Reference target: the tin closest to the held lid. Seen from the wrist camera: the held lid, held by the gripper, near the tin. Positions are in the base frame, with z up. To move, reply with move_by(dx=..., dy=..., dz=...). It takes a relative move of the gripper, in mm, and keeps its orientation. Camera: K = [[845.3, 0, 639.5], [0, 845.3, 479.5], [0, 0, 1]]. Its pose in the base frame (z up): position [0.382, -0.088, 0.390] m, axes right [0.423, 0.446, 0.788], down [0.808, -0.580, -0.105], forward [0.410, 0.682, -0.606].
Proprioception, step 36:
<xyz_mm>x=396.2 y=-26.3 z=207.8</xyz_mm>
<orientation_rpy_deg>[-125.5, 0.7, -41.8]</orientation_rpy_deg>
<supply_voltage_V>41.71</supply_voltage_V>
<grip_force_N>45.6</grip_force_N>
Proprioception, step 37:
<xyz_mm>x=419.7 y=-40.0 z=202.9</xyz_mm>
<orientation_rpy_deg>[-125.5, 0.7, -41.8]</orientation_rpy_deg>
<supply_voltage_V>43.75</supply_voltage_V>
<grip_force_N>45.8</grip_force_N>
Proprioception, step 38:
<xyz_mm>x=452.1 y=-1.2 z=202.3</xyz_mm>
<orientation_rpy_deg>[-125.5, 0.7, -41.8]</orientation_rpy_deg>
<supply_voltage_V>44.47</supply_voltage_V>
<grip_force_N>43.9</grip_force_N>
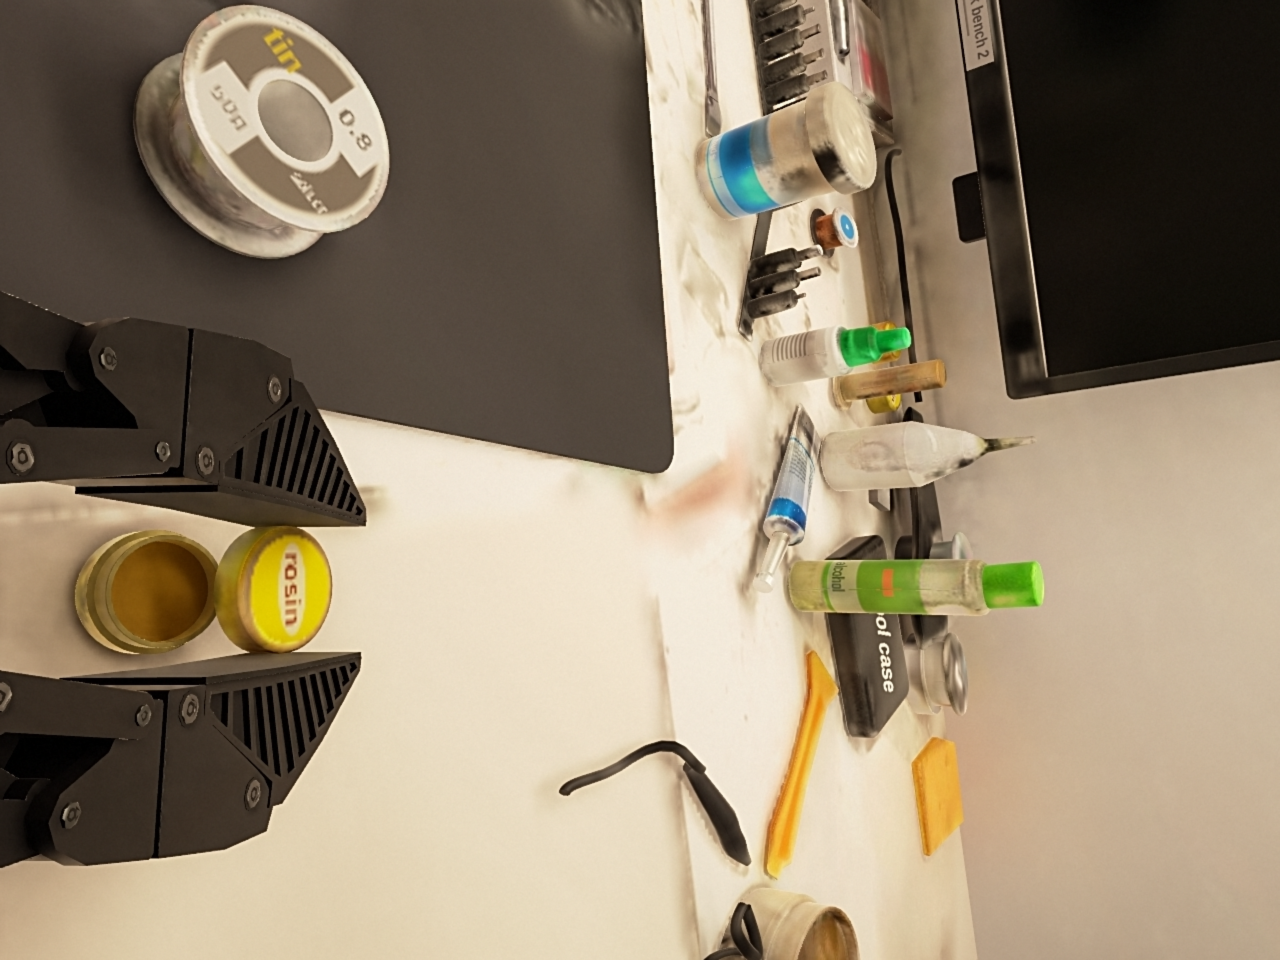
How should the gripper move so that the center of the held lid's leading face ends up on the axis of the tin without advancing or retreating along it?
move_by(dx=-9.7, dy=-10.7, dz=0.0)
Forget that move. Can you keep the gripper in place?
move_by(dx=0.0, dy=0.0, dz=0.0)
